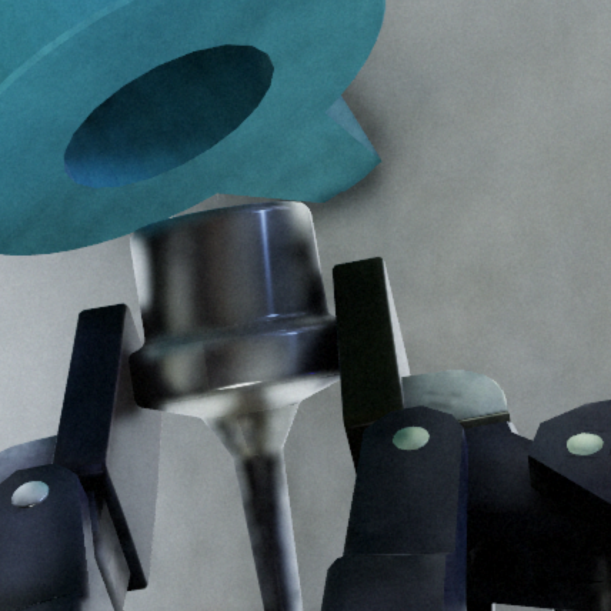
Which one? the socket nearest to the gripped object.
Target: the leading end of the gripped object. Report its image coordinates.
(218, 217)

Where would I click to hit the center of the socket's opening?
(170, 119)

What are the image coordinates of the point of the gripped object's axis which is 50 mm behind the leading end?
(278, 576)

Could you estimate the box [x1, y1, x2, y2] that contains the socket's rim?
[64, 44, 273, 187]

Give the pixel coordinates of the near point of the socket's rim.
(144, 72)

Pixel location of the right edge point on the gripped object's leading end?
(309, 202)

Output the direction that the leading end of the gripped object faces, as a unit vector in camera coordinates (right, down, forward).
[-0.16, -0.98, 0.13]

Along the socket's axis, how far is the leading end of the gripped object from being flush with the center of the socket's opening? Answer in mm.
18 mm

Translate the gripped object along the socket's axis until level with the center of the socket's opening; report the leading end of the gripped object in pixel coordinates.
(161, 115)

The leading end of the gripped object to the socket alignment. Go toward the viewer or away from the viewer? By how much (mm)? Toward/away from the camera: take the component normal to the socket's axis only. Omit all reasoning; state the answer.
away, 3 mm

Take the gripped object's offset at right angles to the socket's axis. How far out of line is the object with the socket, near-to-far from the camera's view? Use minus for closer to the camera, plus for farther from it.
-3 mm

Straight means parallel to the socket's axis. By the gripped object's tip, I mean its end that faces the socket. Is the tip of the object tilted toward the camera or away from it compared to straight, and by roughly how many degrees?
Toward the camera, 13°
